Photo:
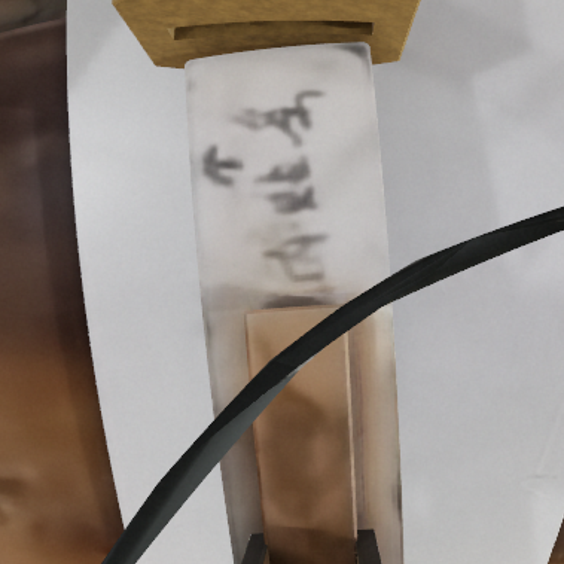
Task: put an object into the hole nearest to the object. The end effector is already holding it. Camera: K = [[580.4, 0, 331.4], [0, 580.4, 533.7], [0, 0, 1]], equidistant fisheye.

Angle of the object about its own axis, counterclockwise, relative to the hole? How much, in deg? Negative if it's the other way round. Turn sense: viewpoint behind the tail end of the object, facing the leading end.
+1
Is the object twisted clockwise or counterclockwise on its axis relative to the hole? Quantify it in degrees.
1° counterclockwise
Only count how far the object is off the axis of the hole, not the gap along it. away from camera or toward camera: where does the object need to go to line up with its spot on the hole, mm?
toward camera, 8.4 mm
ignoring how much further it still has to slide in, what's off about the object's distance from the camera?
it's too far
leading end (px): (276, 50)
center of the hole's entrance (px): (270, 27)
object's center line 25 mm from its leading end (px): (281, 116)
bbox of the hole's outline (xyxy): [166, 22, 374, 40]
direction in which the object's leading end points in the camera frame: [-0.06, -0.93, -0.36]
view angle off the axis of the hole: 61°
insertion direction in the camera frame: [0.02, -0.93, -0.36]
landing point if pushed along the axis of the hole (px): (277, 38)
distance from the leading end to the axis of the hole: 8.7 mm
